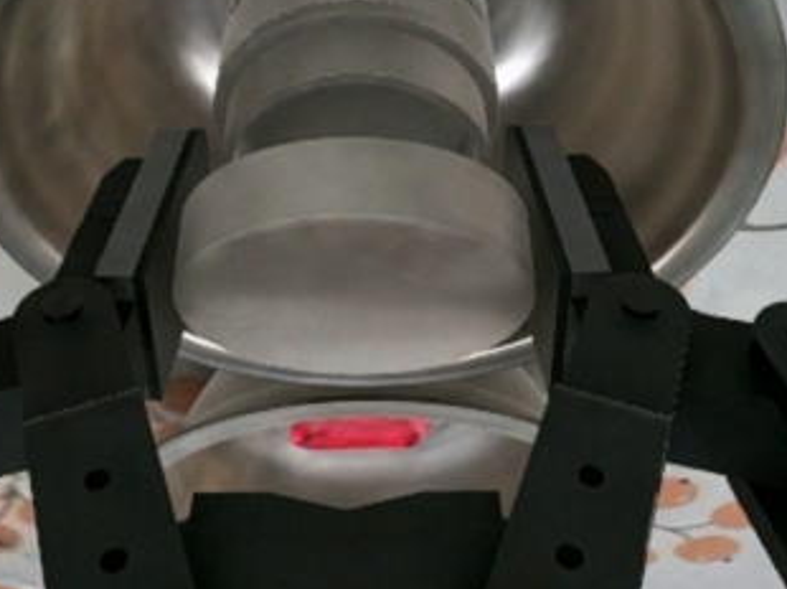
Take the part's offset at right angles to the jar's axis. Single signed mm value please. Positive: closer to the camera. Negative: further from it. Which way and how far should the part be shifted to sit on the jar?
-2
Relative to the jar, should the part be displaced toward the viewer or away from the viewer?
Away from the viewer
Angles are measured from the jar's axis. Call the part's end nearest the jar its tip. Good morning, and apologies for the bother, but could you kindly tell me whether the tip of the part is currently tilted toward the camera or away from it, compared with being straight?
Toward
